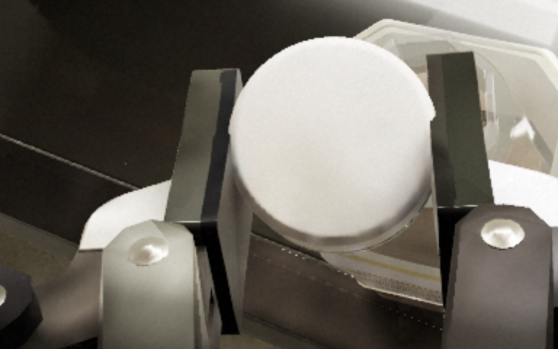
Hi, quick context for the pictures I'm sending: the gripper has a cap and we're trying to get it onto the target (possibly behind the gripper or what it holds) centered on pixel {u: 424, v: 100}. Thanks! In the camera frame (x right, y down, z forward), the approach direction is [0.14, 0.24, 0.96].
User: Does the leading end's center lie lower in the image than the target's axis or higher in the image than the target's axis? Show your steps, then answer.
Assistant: Leading end at (340, 155), target at (424, 100)
Gap along the axis ≈ 17.2 mm
Pushed straight on, it lands at (353, 171)
Its miss has a component of 68.7 px down in the image
Scale that way ≈ 5.59 px/mm
Offset = 68.7 / 5.59 = 12.3 mm
Answer: Lower
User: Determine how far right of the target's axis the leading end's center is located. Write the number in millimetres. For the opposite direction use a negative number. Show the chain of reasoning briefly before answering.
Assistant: Leading end at (340, 155), target at (424, 100)
Gap along the axis ≈ 17.2 mm
Pushed straight on, it lands at (353, 171)
Its miss has a component of 72.7 px left
Scale that way ≈ 5.67 px/mm
Offset = 72.7 / 5.67 = 12.8 mm
Answer: -12.8
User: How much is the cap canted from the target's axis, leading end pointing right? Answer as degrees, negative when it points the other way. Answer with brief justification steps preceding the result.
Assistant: Leading end at (340, 155)
20 mm back along its center line: (331, 142)
If it were straight, that would be at (323, 131)
The difference has a component of 8.8 px right
At about 6.95 px/mm, that's 8.8 / 6.95 = 1.3 mm
Its rear end leans asin(1.3 / 20) = 4° that way, so its leading end points left
Answer: -4
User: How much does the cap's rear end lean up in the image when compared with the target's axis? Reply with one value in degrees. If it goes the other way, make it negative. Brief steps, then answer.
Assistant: Leading end at (340, 155)
20 mm back along its center line: (331, 142)
If it were straight, that would be at (323, 131)
The difference has a component of 11.1 px down in the image
At about 6.91 px/mm, that's 11.1 / 6.91 = 1.6 mm
Its rear end leans asin(1.6 / 20) = 5° that way, so its leading end points up in the image
Answer: -5
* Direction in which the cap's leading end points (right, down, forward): [0.08, 0.16, 0.98]
